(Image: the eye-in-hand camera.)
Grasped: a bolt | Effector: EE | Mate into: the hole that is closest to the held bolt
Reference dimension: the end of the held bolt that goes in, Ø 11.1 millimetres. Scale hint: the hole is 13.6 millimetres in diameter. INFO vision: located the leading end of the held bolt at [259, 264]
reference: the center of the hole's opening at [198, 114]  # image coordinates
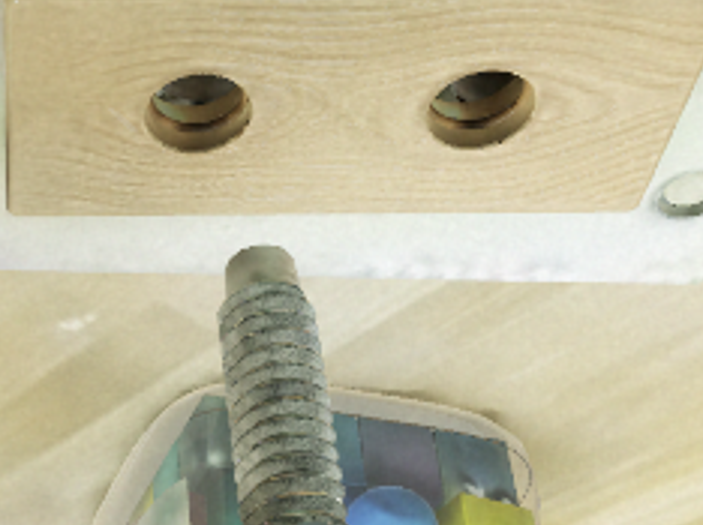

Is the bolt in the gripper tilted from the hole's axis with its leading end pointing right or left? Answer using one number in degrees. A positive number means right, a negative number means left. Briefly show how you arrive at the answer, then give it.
Leading end at [259, 264]
30 mm back along its center line: [286, 475]
If it were straight, that would be at [282, 472]
The difference has a component of 4.5 px right
At about 9.34 px/mm, that's 4.5 / 9.34 = 0.5 mm
Its back end leans asin(0.5 / 30) = 1° that way, so its leading end points left
So: -1
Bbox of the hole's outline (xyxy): [146, 75, 250, 152]
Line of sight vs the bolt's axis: 51 degrees
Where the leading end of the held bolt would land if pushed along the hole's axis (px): [241, 101]
